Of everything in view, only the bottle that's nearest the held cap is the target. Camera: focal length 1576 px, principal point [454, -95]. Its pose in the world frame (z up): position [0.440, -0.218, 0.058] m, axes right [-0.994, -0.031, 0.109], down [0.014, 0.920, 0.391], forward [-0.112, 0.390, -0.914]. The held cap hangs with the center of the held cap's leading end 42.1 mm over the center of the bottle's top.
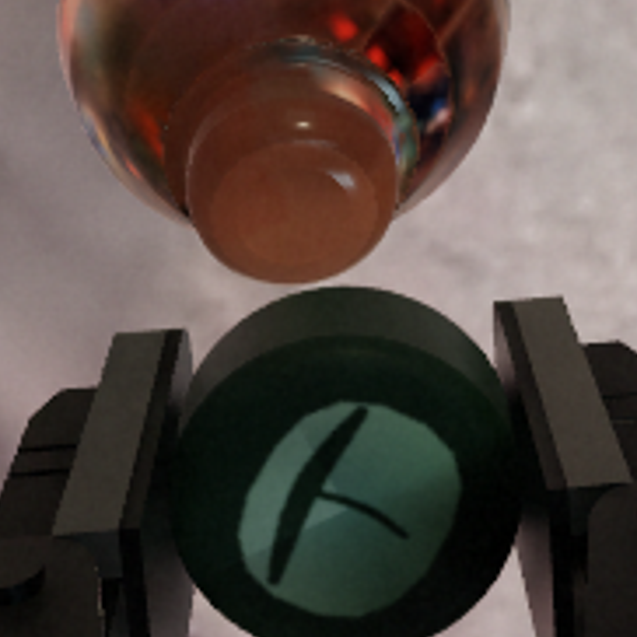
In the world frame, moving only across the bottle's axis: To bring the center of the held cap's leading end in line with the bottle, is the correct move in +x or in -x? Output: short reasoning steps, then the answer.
Move right ≈ -4.7 mm, along [-1.00, -0.04, 0.00]
Move away from the camera ≈ 4.4 mm, along [-0.04, 1.00, 0.00]
x: -4.7 × -1.0 + 4.4 × -0.04 = 4.5 mm
Answer: +x

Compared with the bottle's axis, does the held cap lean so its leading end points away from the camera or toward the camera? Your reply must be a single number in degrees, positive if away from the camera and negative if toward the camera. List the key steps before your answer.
Leading end at [348, 428]
10 mm back along its center line: [350, 480]
If it were straight, that would be at [353, 506]
The difference has a component of 23.5 px toward the camera
At about 8.7 px/mm, that's 23.5 / 8.7 = 2.7 mm
Its rear end leans asin(2.7 / 10) = 16° that way, so its leading end points away from the camera
Answer: 16

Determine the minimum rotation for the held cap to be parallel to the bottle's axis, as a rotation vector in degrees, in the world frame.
[-16, -2, 0]

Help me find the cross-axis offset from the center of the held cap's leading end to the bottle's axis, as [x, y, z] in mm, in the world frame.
[4.5, 4.6, 0.0]

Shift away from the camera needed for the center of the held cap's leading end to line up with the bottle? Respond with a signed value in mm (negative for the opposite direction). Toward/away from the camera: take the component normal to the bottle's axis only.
4.4

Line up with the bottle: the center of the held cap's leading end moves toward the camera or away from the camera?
away

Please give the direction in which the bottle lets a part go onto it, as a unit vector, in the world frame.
[0.00, 0.00, -1.00]
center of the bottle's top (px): [294, 217]
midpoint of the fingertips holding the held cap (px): [349, 434]
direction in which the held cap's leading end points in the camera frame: [-0.09, -0.13, 0.99]
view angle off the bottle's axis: 34 deg
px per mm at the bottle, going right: 8.4
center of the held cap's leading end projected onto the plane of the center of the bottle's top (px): [331, 183]
